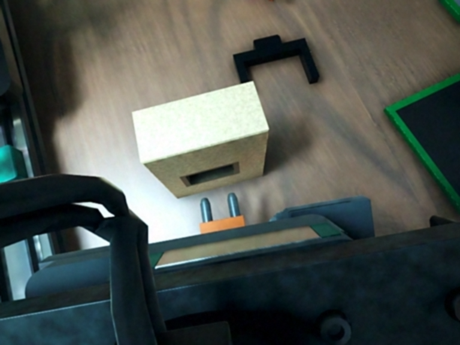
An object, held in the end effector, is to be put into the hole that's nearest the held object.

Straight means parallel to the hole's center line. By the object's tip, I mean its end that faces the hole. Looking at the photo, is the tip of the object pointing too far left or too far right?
It's pointing too far right.
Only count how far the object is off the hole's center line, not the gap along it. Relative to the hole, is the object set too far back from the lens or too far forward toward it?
Too far forward toward the lens, 5 mm.
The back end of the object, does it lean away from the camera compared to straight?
No
